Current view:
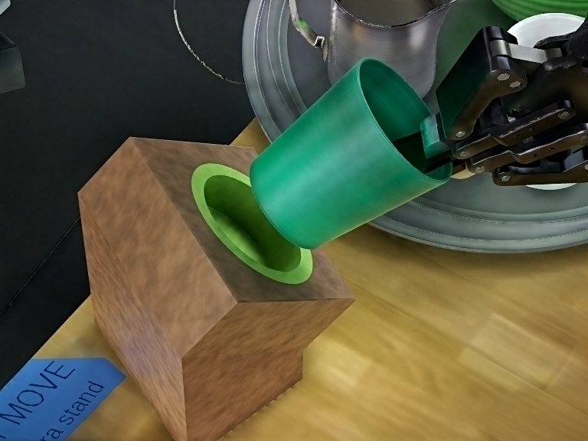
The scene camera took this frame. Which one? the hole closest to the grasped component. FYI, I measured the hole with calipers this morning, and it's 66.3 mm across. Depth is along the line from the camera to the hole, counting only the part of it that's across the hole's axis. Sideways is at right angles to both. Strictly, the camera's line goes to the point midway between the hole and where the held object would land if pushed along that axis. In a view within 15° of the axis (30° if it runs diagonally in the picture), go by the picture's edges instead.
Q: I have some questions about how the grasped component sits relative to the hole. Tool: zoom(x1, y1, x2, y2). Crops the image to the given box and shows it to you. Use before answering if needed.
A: zoom(110, 50, 420, 360)
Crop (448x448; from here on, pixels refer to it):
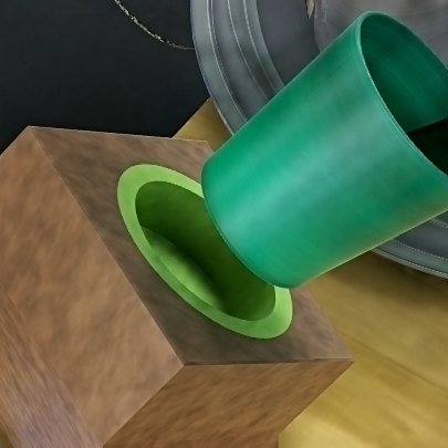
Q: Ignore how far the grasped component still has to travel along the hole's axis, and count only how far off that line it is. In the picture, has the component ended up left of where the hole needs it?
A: No
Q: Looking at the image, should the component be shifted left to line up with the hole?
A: Yes
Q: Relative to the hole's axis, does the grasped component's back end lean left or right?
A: right
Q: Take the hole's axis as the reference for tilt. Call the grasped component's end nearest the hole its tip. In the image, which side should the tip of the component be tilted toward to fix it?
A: Right
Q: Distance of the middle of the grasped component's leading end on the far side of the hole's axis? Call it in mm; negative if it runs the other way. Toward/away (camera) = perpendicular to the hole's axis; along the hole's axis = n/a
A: -3.0
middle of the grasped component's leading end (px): (250, 224)
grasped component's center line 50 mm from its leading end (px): (355, 150)
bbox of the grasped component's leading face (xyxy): [198, 159, 301, 290]
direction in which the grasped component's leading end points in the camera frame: [-0.75, 0.52, 0.41]
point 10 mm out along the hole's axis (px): (223, 232)
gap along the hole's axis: 21.2 mm
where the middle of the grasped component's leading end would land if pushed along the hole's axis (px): (213, 261)
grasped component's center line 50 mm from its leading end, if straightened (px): (341, 133)
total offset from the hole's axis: 5.7 mm
